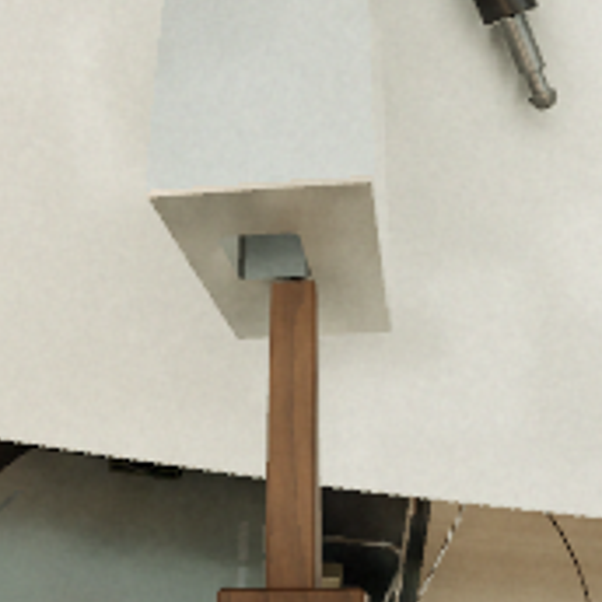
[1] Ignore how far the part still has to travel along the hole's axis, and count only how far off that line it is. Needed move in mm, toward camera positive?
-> 7.9 mm
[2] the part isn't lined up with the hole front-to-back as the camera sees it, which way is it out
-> back, away from the camera
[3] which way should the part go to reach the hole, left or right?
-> left
